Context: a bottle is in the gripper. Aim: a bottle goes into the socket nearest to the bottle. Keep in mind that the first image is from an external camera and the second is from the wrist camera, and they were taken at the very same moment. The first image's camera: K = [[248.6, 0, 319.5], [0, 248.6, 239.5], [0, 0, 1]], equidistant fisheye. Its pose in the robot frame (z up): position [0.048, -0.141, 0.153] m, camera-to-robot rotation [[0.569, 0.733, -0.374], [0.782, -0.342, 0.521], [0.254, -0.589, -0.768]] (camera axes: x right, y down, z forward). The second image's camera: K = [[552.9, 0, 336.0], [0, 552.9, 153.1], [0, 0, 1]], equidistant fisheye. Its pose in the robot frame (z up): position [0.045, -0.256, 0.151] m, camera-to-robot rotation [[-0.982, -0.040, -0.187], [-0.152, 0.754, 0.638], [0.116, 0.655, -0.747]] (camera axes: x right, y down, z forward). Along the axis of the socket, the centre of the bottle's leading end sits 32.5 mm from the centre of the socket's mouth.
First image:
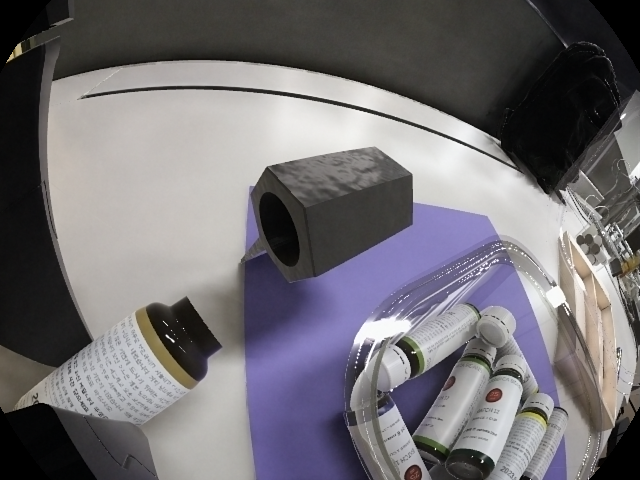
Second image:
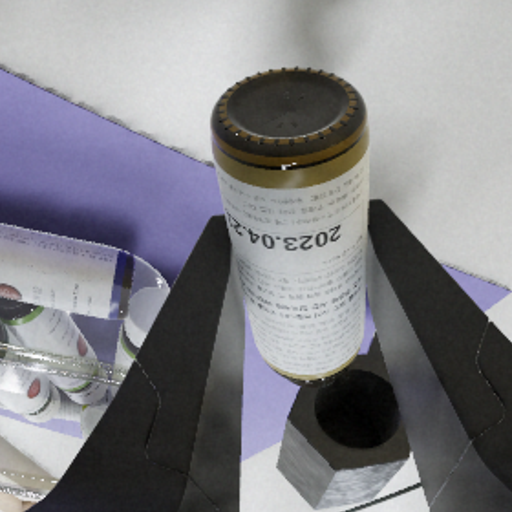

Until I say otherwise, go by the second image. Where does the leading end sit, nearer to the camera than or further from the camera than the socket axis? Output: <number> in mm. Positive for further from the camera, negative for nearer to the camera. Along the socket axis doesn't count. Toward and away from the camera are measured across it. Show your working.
The second image: leading end at x=311, y=357, socket at x=358, y=408
The first image: leading end at x=204, y=321, socket at x=277, y=230
Let g be the gap along the axis, d the offset away from the second image's camera, and s the offset to the right in the second image
s ≈ -15.8 mm
In the second image it looks 6.1 mm out along the axis: 0.43 g + 0.89 d + 0.1 s = 6.1
In the first image it looks 26.3 mm out along the axis: 0.92 g + 0.39 d + 0.05 s = 26.3
Solving: g = 32.4 mm, d = -7.0 mm
=> -7.0

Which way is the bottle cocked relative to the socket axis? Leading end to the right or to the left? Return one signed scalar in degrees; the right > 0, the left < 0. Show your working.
Leading end at x=311, y=357
50 mm back along its center line: x=295, y=202
If it were straight, that would be at x=348, y=211
The difference has a component of 52.4 px to the left
At about 6.03 px/mm, that's 52.4 / 6.03 = 8.7 mm
Its rear end leans asin(8.7 / 50) = 10° that way, so its leading end points to the right
=> 10

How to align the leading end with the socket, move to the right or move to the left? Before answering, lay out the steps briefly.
Leading end at x=311, y=357, socket at x=358, y=408
Gap along the axis ≈ 32.5 mm
Pushed straight in, it lands at x=298, y=410
Its miss has a component of 55.8 px to the left
Scale that way ≈ 3.54 px/mm
Offset = 55.8 / 3.54 = 15.8 mm
=> right
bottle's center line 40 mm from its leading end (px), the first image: x=94, y=399
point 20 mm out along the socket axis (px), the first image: x=219, y=252
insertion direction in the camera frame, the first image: [0.78, -0.34, 0.52]
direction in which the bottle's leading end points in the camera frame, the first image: [0.69, -0.49, 0.54]
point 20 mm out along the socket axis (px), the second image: x=373, y=378
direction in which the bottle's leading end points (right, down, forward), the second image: [0.02, 0.78, 0.62]
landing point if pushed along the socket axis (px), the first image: x=306, y=272
